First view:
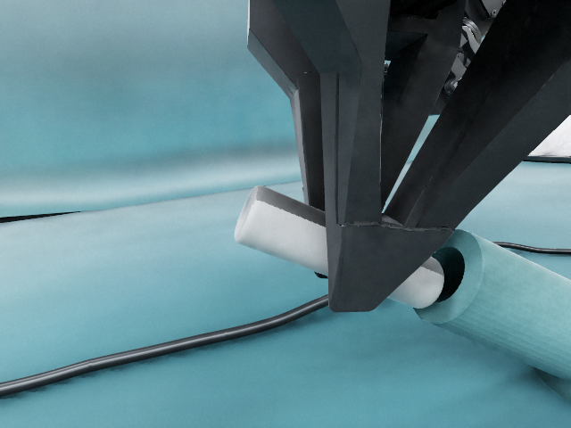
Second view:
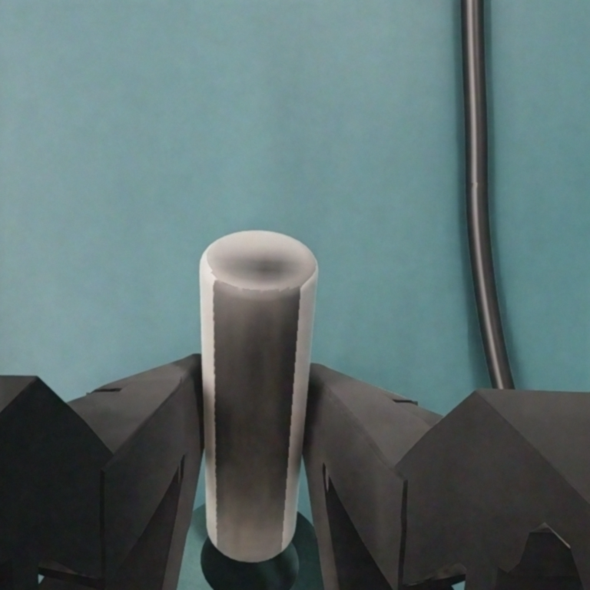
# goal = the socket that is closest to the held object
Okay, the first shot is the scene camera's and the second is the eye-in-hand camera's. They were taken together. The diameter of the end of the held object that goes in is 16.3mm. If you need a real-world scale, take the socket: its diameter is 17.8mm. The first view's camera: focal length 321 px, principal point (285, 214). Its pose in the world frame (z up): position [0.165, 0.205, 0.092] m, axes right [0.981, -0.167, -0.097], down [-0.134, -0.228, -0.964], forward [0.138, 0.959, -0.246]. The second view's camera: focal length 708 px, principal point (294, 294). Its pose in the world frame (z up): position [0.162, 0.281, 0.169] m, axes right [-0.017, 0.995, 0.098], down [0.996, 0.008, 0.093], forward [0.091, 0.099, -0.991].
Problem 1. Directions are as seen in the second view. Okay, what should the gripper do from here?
Swing the held object's rear end 5.9° right, pivoting on its leading end. Shift the held object 0.0010 m right and 0.0044 m towards the camera. Then slide it straight in.
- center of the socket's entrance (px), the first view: (441, 273)
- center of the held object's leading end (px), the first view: (425, 283)
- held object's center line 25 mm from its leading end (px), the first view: (355, 255)
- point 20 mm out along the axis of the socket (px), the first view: (384, 248)
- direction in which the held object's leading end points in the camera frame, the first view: [0.90, 0.37, 0.24]
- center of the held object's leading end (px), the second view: (251, 528)
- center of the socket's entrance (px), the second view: (250, 559)
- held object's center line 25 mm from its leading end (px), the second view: (255, 431)
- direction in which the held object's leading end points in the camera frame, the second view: [-0.06, 0.82, 0.58]
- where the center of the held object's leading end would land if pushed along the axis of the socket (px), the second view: (249, 537)
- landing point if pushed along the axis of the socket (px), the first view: (434, 287)
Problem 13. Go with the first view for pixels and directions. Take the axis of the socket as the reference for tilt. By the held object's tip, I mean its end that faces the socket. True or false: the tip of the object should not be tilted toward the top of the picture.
True
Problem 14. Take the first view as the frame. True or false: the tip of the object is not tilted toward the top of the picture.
False
